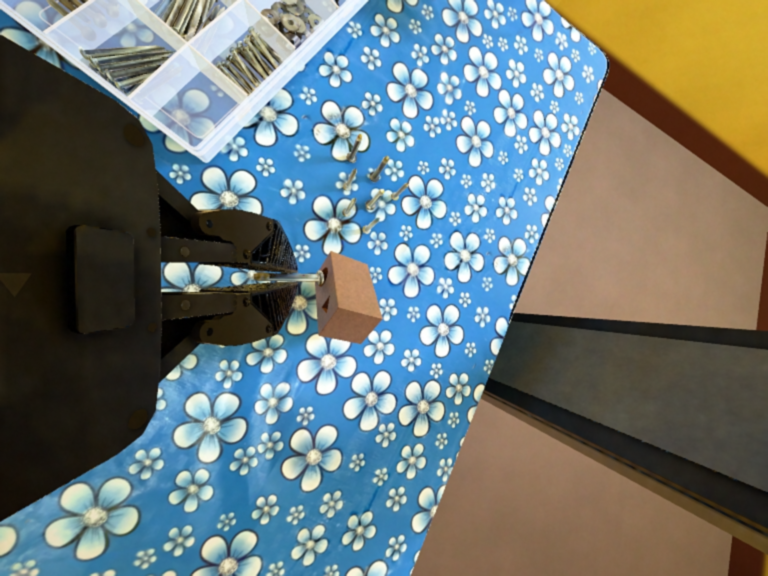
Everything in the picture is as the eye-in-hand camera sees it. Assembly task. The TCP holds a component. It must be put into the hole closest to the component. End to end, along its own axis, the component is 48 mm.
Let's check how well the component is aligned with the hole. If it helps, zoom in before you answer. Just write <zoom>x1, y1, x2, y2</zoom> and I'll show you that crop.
<zoom>250, 230, 350, 330</zoom>
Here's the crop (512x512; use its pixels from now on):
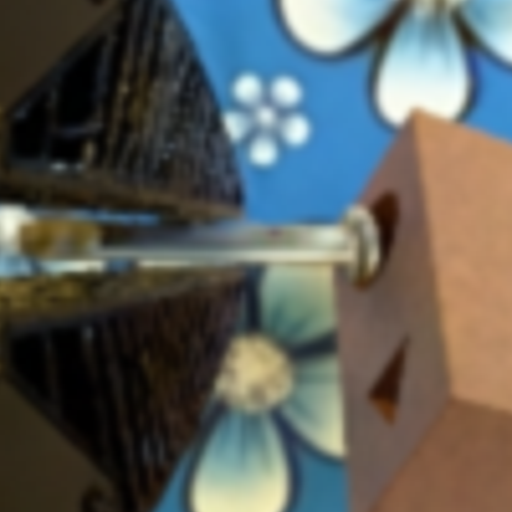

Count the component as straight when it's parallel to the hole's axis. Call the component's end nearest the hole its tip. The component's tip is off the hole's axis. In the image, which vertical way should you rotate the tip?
Down

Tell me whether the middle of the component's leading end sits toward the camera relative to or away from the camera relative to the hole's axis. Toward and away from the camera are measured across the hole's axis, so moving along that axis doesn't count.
Toward

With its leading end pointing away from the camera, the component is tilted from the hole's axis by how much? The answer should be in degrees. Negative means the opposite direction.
+3

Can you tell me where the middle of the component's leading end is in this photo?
[371, 246]

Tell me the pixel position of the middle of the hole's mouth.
[374, 240]

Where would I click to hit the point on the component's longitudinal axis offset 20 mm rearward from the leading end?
[236, 243]

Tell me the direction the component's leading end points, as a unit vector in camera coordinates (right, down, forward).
[0.83, 0.00, 0.55]

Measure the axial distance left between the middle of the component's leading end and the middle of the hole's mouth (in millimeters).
3 mm

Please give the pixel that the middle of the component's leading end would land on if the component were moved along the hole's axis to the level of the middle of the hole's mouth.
[390, 252]

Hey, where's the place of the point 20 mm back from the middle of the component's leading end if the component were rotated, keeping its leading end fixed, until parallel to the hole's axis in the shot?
[240, 205]

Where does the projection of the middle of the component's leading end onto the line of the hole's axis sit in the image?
[356, 234]
